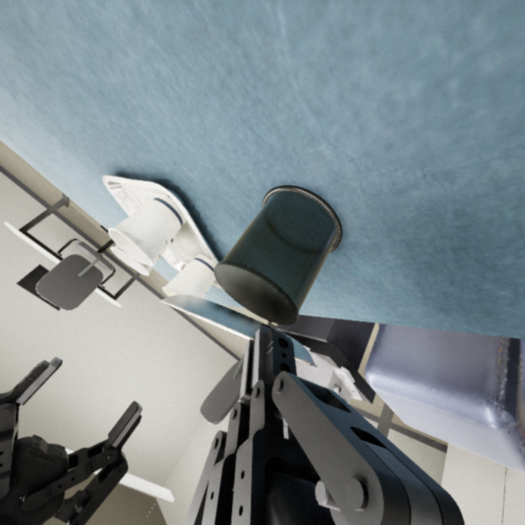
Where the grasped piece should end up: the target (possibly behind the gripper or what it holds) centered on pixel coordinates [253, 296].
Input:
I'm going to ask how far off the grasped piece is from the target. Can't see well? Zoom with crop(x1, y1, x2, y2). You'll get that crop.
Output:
crop(140, 220, 330, 410)
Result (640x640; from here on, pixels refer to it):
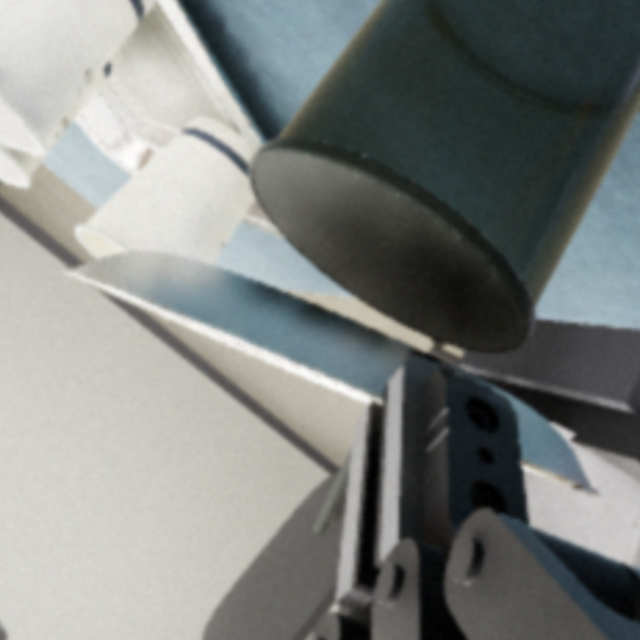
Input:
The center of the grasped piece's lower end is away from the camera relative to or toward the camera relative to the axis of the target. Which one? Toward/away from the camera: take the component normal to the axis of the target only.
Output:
Away
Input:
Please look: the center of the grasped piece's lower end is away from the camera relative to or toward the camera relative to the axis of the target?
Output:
Away
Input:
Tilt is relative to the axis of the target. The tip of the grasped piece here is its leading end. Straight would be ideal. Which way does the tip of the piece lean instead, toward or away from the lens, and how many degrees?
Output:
Toward the lens, 10°
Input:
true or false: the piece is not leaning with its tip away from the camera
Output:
true
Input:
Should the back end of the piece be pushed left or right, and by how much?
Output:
Left, 10°
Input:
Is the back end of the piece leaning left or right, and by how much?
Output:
Right, 10°
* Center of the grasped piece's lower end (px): (349, 334)
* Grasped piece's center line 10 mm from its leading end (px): (333, 371)
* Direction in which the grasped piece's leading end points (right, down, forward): [0.38, -0.88, 0.29]
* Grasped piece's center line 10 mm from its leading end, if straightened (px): (327, 367)
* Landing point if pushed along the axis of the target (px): (387, 276)
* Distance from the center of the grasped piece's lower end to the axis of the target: 9.4 mm
